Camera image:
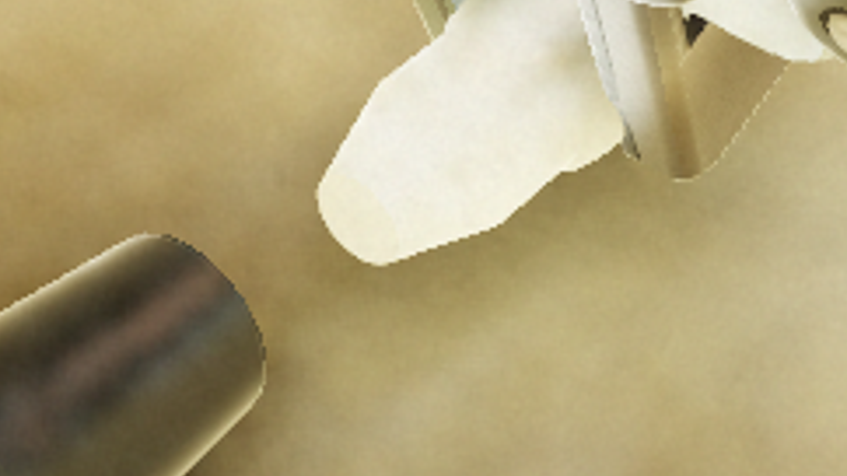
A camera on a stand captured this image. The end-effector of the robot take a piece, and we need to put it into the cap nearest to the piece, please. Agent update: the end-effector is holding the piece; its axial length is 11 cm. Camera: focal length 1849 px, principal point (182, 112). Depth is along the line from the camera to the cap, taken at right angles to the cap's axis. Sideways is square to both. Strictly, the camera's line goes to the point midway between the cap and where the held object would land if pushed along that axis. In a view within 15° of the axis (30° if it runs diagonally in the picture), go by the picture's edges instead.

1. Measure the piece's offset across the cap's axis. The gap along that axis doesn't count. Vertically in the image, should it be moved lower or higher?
Higher

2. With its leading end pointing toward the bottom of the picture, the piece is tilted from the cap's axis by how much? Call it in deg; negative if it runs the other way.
1

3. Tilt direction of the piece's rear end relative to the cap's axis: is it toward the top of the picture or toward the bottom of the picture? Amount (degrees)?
1° up
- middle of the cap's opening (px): (188, 322)
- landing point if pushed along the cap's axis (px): (221, 325)

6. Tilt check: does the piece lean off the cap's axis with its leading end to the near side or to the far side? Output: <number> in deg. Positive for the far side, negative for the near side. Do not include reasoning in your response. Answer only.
4

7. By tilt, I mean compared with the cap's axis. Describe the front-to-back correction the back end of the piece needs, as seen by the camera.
Leaning away from the camera
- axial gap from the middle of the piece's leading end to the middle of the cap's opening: 15 mm
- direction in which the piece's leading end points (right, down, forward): [-0.70, 0.50, -0.51]

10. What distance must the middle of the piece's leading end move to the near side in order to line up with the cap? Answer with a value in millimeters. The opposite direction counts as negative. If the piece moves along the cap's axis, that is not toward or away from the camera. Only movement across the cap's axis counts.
-3
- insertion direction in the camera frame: [-0.68, 0.46, -0.57]
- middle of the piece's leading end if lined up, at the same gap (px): (323, 219)
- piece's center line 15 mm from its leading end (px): (479, 119)
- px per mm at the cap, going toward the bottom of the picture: 13.8
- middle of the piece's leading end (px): (357, 219)
